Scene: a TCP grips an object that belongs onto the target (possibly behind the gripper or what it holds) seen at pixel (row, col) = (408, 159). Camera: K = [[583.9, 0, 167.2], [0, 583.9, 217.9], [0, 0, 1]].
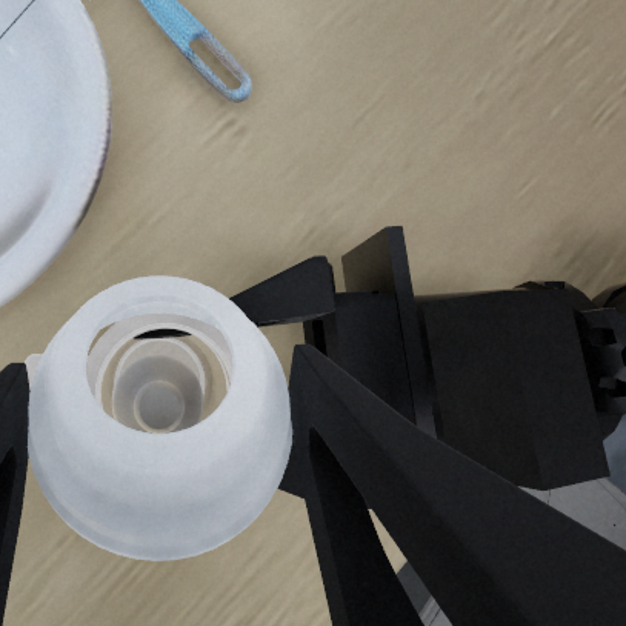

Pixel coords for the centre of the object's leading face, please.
(159,414)
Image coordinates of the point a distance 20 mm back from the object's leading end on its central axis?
(160,368)
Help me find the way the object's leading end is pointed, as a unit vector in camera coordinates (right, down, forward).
[-0.01, 0.65, 0.76]
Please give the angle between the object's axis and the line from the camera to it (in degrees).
22°
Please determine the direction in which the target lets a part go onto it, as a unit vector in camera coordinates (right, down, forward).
[-0.03, 0.23, 0.97]
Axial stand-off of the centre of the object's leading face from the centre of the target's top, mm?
Unclear when looking along the axis: roughly 8 to 23 mm. A look from the side would help.
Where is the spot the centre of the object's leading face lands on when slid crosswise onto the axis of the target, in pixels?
(161,416)
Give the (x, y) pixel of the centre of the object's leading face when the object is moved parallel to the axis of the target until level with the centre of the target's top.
(157,405)
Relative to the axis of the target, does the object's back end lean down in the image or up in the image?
up
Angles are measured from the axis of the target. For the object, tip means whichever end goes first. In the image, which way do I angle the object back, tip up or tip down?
Tip up
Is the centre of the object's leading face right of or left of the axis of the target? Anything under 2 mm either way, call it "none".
none
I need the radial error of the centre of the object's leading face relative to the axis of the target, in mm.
0.7 mm
